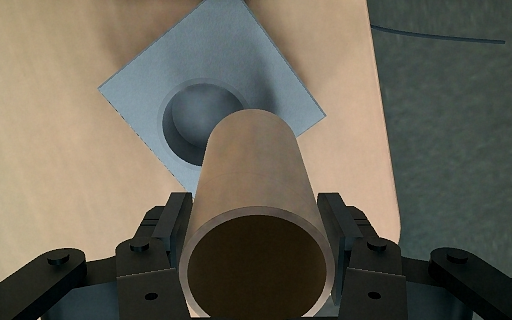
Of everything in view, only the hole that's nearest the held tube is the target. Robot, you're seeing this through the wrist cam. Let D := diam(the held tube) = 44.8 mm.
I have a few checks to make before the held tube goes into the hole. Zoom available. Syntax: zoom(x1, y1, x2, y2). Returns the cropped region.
zoom(130, 20, 430, 320)
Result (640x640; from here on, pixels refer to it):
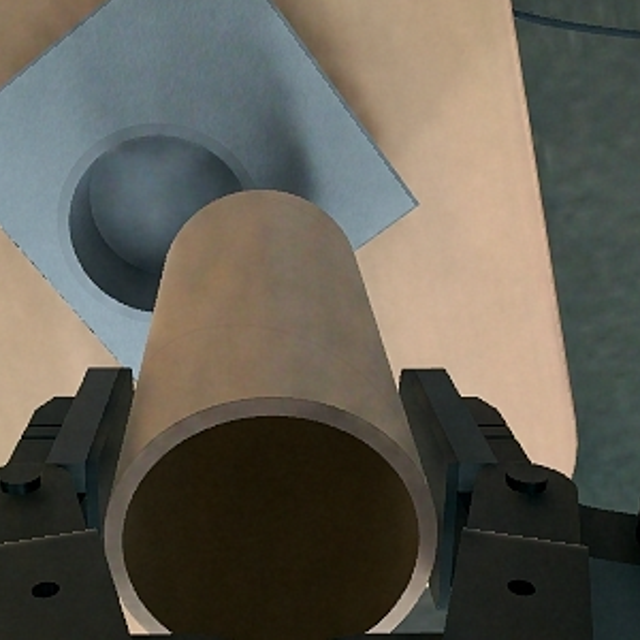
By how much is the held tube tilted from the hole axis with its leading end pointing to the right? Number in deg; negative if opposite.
0
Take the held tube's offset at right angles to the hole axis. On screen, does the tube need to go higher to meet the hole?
Yes
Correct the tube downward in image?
No
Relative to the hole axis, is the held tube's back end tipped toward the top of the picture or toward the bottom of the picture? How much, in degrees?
down, 4 degrees
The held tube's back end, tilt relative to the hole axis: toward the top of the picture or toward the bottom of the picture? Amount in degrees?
down, 4 degrees
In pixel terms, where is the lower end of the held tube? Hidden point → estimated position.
(261, 284)
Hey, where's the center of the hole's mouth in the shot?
(160, 226)
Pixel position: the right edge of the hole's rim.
(252, 226)
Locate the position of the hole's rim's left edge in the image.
(69, 227)
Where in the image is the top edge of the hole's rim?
(157, 135)
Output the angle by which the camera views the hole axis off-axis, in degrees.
15 degrees
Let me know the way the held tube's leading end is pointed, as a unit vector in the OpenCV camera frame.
[-0.02, -0.37, 0.93]
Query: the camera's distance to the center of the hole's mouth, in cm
24.6 cm
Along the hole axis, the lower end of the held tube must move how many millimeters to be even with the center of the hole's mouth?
Can't tell exactly from nearly end-on: about 17 to 42 mm. A look from the side would help.
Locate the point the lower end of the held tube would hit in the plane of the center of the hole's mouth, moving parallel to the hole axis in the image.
(259, 250)
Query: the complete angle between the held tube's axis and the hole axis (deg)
4 degrees
